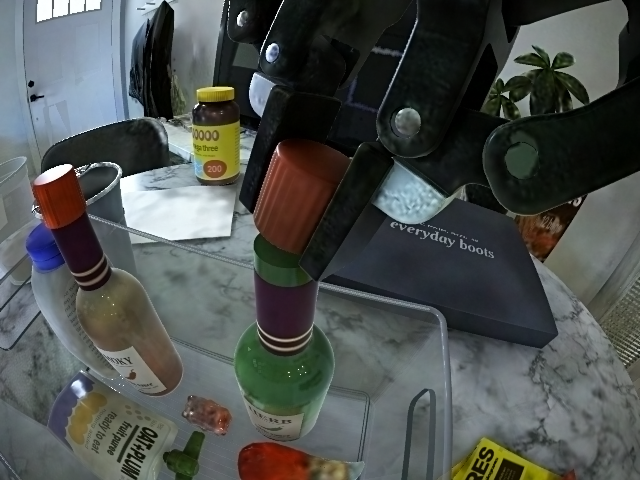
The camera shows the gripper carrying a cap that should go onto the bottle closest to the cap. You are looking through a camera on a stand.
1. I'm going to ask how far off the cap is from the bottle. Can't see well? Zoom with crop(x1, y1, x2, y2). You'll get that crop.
crop(180, 100, 380, 300)
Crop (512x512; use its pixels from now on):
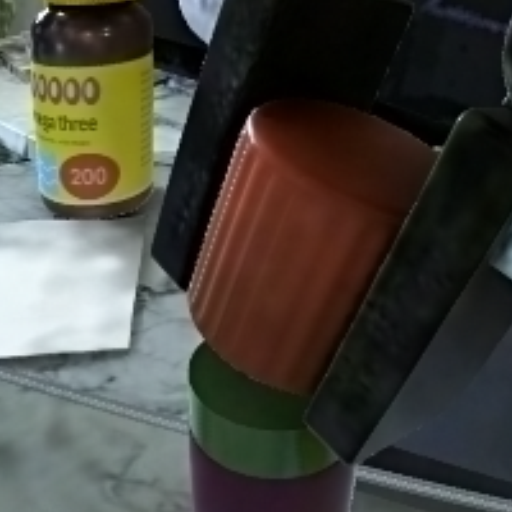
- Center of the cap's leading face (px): (291, 319)
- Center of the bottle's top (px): (276, 368)
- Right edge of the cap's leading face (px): (389, 348)
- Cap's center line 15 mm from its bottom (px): (341, 209)
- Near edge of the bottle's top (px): (272, 431)
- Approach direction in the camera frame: [-0.11, 0.78, 0.61]
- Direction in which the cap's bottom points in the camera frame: [-0.38, 0.71, 0.59]
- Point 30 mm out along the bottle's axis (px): (293, 119)
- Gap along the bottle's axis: 6 mm
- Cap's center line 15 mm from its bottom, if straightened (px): (300, 197)
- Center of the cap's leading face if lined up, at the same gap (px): (279, 323)
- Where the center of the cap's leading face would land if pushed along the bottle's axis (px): (288, 364)
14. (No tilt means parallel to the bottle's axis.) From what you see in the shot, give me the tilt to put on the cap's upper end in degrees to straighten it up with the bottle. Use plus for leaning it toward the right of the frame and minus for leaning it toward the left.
-16°
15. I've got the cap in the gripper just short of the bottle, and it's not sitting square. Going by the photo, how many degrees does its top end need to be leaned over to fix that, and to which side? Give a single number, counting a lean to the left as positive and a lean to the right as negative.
16°
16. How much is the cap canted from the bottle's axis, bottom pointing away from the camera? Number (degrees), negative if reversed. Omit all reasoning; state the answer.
3
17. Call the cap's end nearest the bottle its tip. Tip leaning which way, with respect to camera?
Away from the camera.
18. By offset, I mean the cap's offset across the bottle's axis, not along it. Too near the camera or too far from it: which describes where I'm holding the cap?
Too far from it.
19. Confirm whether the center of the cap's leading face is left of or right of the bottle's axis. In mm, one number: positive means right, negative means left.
1
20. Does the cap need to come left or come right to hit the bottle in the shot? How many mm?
Left, 1 mm
